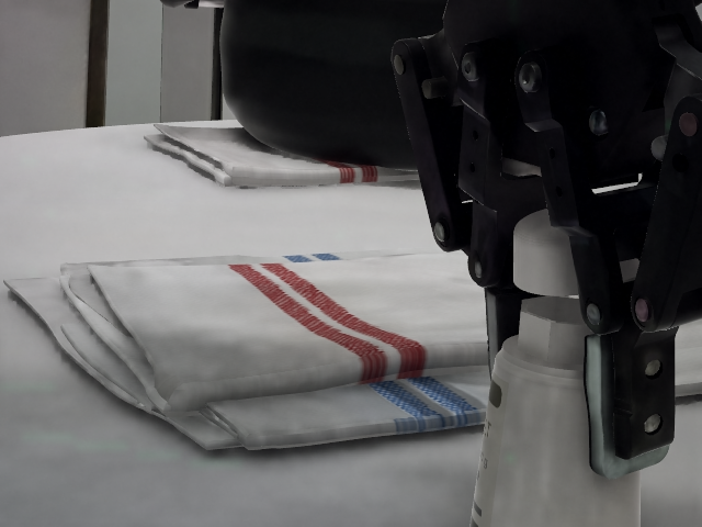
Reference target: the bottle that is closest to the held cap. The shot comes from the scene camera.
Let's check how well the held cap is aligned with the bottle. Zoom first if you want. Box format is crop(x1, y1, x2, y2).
crop(450, 190, 680, 420)
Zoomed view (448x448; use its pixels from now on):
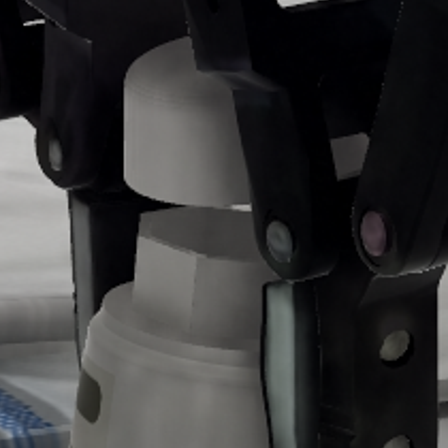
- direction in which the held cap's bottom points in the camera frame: [0.16, 0.93, 0.33]
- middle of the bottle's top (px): [239, 233]
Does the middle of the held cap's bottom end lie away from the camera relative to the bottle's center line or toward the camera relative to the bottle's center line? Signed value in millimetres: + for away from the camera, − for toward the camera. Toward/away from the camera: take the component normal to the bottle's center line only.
+1.5
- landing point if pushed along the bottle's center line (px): [246, 230]
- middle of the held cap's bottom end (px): [253, 157]
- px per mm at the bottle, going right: 7.7
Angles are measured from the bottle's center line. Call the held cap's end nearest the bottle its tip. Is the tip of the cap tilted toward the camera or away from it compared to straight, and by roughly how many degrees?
Away from the camera, 7°
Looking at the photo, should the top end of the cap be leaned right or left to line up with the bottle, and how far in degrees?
Right, 12°
